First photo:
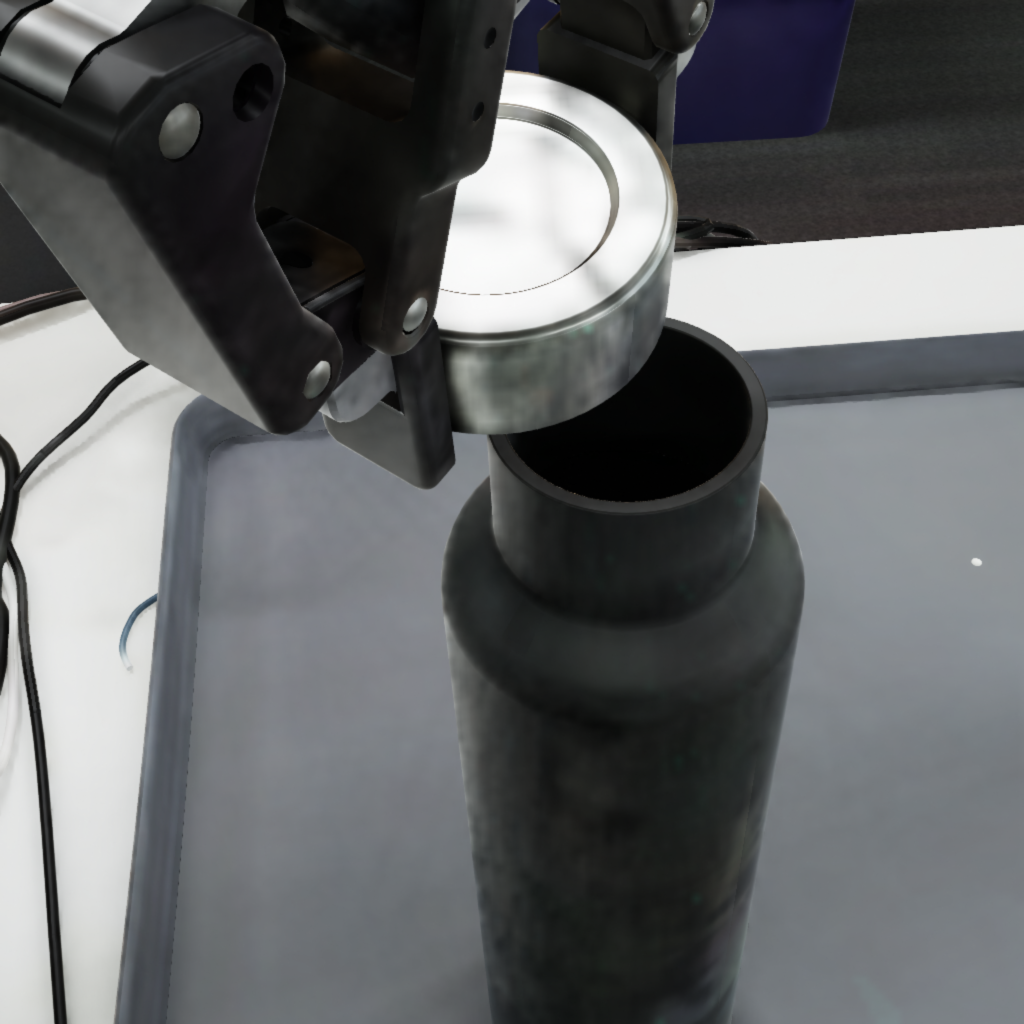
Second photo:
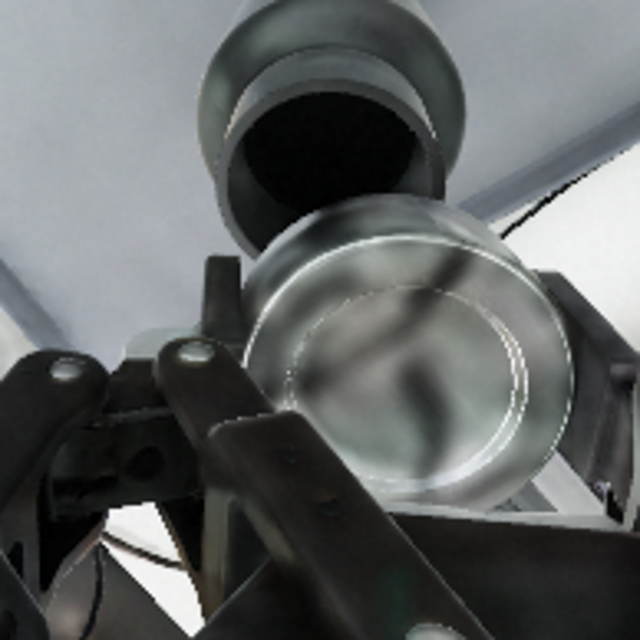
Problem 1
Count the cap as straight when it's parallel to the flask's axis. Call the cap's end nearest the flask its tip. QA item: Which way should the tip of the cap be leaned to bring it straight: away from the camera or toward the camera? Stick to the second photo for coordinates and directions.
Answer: The tip should be leaned 5° toward the camera.
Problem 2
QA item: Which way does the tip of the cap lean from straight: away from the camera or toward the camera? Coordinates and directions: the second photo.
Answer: The tip leans 5° away from the camera.
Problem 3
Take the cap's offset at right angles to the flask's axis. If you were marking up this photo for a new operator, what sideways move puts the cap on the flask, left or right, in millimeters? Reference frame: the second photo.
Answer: Left, 8.6 mm
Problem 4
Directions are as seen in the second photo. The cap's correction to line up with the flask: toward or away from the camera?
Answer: Toward
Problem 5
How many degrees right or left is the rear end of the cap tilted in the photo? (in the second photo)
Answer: 6° right.
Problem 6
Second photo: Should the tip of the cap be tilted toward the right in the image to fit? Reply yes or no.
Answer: yes
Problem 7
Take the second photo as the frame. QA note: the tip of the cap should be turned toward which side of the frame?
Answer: Right
